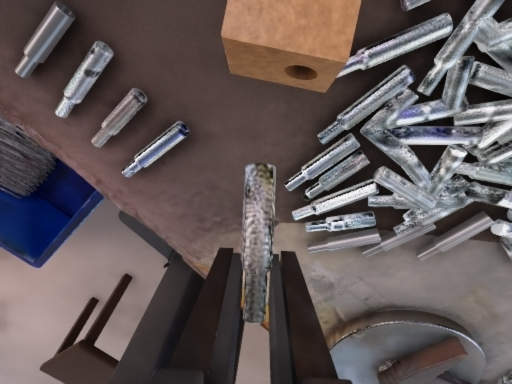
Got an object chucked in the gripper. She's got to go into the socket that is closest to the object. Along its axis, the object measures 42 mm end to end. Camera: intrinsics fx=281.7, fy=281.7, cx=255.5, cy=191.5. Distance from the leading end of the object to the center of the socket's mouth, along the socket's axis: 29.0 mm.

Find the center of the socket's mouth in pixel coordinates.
(300,73)
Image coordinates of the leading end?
(260,166)
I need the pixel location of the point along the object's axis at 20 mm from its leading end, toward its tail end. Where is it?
(257,236)
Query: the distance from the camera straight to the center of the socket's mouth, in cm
9.0 cm
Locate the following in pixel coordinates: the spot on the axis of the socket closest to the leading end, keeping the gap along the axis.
(280,171)
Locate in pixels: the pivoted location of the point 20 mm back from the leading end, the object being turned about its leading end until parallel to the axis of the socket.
(246,234)
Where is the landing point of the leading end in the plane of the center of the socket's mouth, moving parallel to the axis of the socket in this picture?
(281,66)
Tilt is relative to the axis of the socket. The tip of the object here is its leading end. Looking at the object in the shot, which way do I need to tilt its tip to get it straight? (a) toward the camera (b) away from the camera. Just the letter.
a
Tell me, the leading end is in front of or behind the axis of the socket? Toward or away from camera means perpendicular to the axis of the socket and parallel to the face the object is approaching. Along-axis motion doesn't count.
in front
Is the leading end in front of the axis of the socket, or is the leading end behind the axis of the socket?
in front
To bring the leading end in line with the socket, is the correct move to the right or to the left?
right
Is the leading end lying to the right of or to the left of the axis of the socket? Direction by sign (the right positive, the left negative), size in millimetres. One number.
-5.8
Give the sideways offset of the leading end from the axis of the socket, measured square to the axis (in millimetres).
6.1
